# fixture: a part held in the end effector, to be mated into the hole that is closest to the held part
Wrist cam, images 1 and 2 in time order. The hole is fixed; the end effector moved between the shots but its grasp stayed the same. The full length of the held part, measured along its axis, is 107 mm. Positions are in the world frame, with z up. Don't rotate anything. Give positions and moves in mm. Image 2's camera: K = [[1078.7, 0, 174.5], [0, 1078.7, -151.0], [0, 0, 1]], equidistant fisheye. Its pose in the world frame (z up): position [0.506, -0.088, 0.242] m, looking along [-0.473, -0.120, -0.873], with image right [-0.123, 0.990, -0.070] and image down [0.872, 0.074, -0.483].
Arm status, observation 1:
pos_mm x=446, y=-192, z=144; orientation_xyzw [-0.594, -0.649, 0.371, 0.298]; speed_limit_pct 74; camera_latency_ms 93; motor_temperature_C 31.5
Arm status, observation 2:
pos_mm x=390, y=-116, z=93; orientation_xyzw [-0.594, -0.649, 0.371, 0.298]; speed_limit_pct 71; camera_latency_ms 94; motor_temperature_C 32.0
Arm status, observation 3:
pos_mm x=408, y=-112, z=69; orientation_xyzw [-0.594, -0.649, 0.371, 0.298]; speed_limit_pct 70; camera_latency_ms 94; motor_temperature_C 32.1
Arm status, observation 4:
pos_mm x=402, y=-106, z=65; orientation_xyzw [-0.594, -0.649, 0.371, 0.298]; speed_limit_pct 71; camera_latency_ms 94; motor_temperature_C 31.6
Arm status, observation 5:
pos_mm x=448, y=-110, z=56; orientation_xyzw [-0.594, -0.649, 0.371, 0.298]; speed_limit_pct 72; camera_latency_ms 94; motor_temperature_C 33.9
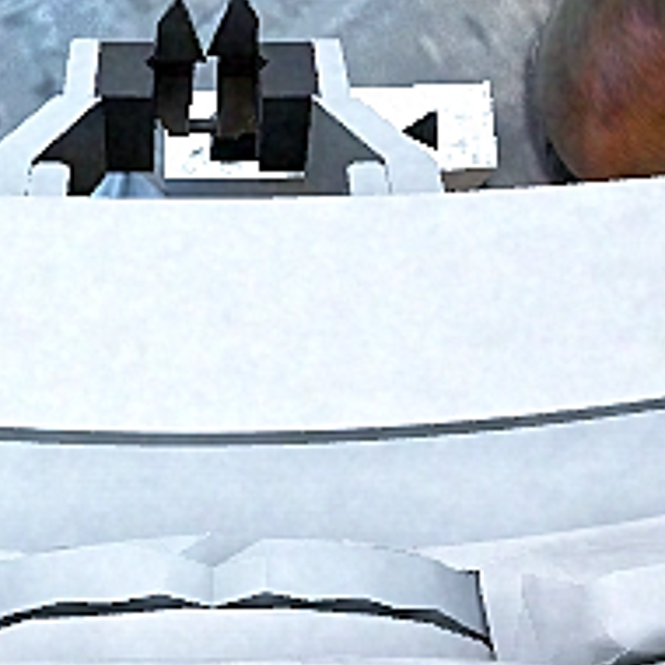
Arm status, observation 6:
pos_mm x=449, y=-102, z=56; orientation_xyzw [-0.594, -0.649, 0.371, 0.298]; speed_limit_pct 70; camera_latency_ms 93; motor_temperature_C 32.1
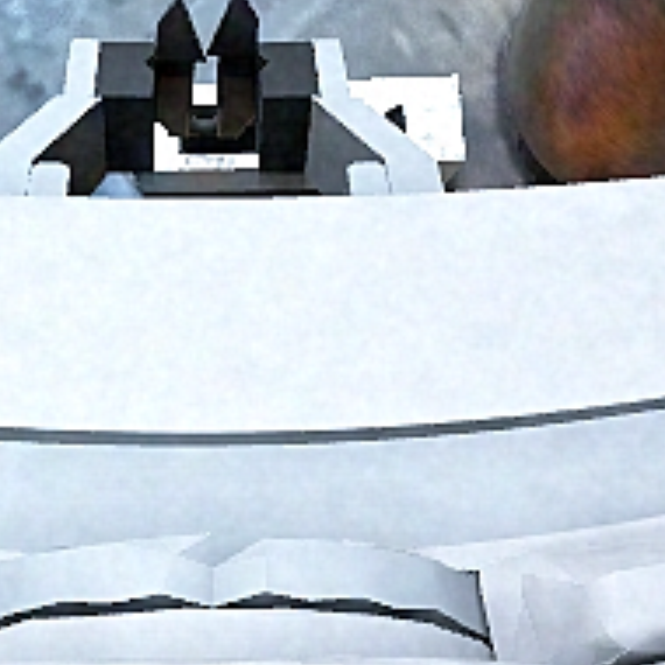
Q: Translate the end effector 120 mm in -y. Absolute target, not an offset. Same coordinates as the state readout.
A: x=449, y=-222, z=56

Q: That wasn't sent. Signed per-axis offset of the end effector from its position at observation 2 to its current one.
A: x=59, y=14, z=-37

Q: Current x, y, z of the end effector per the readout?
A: x=449, y=-102, z=56
